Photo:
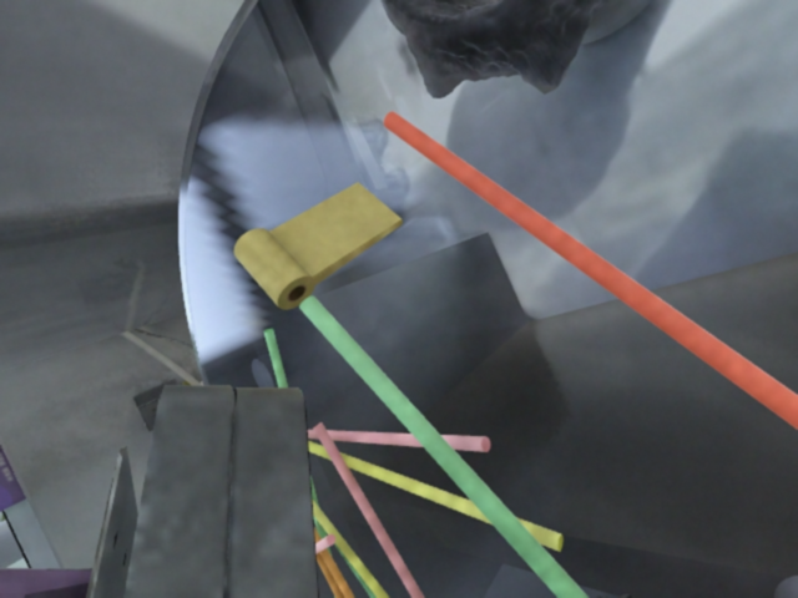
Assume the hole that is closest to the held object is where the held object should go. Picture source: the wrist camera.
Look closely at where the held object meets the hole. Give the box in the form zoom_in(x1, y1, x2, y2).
zoom_in(240, 240, 380, 380)
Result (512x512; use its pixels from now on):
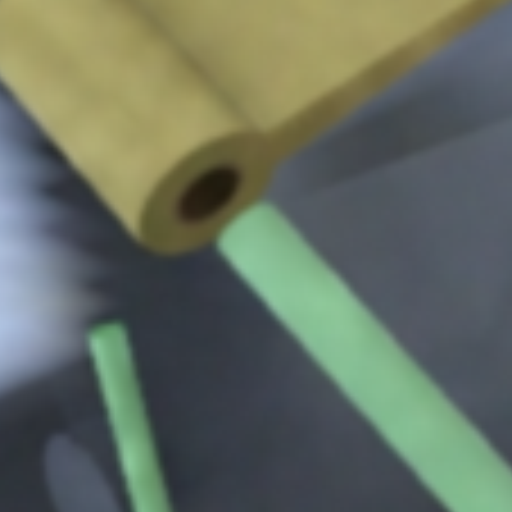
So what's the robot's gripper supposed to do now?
Swing the held object's back end 8 deg toward the viewer, pivoting on its leading end. Shift the held object 5.5 mm away from the viewer. Then push it straight in.
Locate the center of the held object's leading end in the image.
(245, 226)
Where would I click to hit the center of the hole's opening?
(209, 194)
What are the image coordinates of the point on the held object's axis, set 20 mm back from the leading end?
(392, 390)
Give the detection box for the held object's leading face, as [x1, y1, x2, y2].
[217, 202, 271, 250]
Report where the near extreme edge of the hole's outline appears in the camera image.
(196, 179)
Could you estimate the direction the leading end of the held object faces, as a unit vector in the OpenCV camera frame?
[-0.68, -0.70, 0.21]
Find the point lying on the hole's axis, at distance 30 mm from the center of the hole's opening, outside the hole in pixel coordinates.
(409, 418)
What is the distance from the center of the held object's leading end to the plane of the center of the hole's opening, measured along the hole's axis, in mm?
8.3
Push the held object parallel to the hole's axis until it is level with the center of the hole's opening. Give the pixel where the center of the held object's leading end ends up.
(191, 166)
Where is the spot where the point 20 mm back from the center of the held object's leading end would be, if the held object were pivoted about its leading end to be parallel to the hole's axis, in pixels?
(385, 383)
